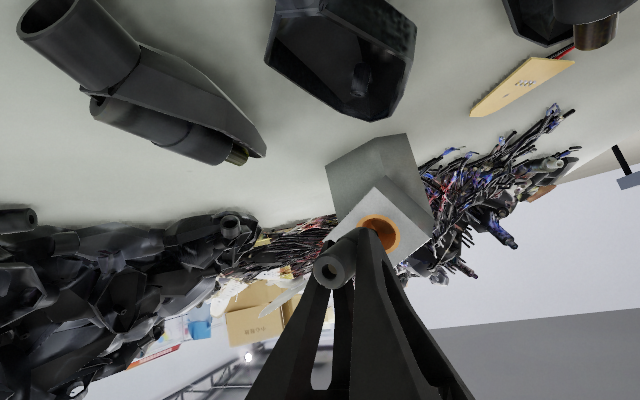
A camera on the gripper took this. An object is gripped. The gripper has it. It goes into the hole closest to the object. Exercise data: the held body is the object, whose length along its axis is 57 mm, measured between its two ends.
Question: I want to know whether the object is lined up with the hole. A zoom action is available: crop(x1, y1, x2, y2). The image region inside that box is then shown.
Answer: crop(260, 190, 420, 350)
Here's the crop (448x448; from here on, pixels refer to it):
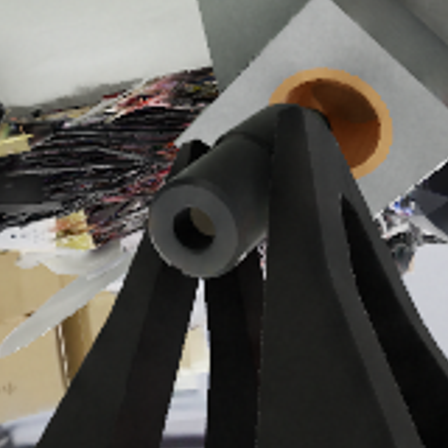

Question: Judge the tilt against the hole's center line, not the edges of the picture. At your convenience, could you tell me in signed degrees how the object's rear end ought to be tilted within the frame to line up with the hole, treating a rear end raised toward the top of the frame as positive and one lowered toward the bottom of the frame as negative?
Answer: -9°

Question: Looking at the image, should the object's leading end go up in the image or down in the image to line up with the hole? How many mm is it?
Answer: down, 1.2 mm

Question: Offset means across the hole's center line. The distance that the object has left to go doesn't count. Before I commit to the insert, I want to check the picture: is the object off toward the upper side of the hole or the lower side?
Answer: It's off toward the upper side in the picture.

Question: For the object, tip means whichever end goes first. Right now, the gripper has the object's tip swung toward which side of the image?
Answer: Right

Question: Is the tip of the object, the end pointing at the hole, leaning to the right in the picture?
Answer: Yes

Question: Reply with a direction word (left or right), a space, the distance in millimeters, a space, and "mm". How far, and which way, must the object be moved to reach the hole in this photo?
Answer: right 2.3 mm
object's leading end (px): (310, 129)
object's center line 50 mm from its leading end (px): (212, 212)
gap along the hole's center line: 5.6 mm
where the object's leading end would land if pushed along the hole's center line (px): (316, 118)
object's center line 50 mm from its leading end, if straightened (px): (222, 263)
